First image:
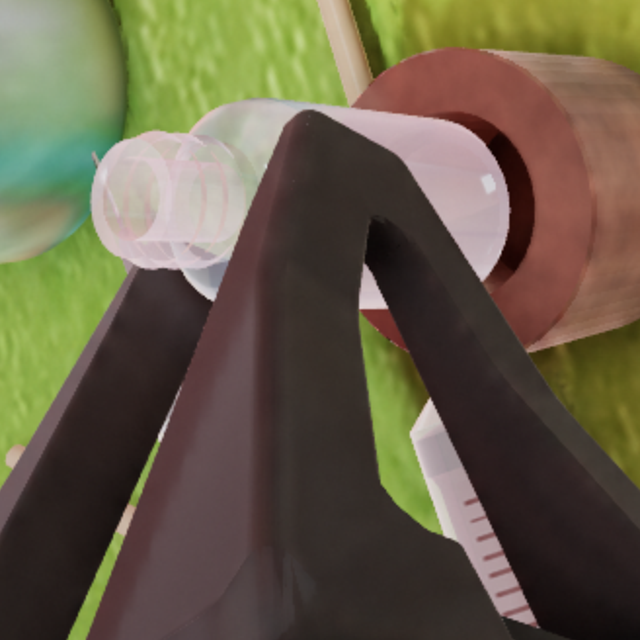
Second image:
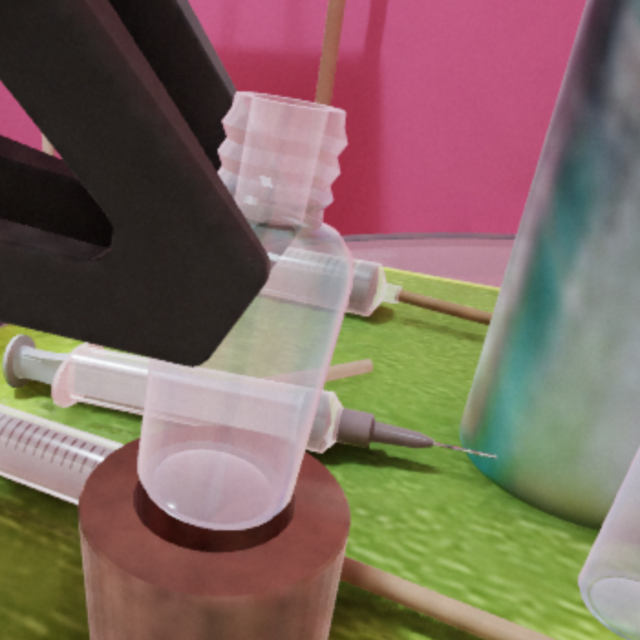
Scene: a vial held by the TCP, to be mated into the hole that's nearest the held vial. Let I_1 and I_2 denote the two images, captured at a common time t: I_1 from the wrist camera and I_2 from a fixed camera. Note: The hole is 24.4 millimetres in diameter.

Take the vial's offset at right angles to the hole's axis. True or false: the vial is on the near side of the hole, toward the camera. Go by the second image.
False

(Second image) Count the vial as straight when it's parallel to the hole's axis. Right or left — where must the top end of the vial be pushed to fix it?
It must be pushed to the left.

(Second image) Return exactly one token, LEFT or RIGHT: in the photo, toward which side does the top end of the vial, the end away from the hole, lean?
RIGHT

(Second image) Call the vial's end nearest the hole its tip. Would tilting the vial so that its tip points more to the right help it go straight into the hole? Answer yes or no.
yes
